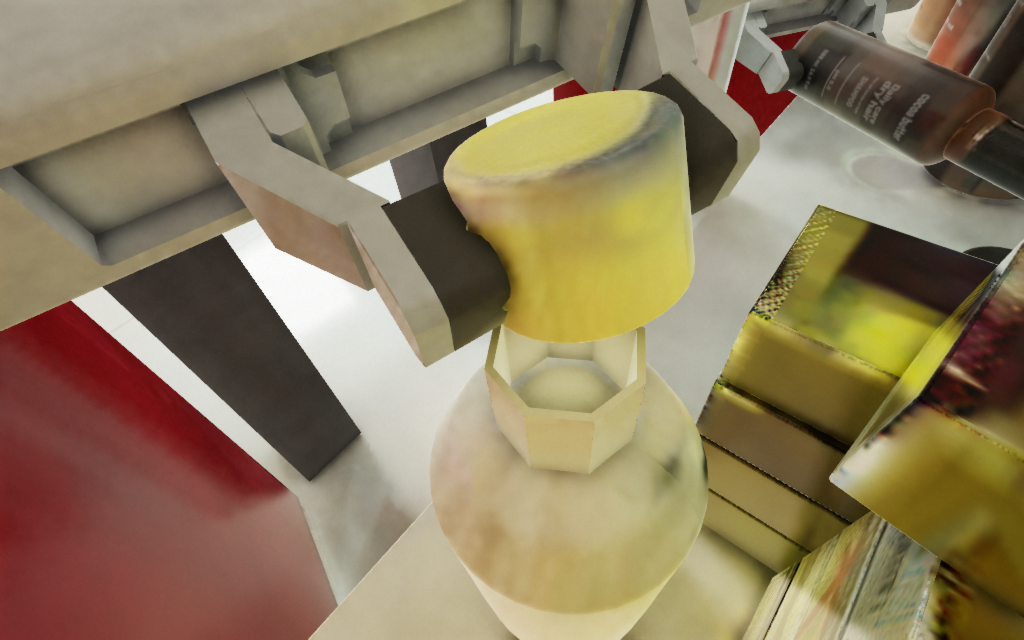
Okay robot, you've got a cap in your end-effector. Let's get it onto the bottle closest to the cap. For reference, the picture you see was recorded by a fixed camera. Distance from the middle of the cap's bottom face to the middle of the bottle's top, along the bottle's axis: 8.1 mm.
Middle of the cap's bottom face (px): (587, 279)
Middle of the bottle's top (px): (565, 348)
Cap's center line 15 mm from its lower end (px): (569, 197)
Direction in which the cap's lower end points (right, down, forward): [0.26, 0.77, 0.58]
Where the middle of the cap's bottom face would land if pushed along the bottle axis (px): (585, 309)
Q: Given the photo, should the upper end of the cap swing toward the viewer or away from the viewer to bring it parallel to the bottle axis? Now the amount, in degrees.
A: 13 deg toward
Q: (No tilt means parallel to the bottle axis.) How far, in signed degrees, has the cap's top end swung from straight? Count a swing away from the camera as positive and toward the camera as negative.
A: +13°
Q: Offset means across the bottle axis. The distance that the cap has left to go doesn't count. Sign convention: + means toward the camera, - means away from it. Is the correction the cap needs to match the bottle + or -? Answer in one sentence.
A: The correction is +.
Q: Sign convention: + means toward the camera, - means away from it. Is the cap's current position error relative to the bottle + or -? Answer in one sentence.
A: The error is -.
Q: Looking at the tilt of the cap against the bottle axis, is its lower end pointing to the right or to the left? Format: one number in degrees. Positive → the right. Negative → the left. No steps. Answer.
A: 12
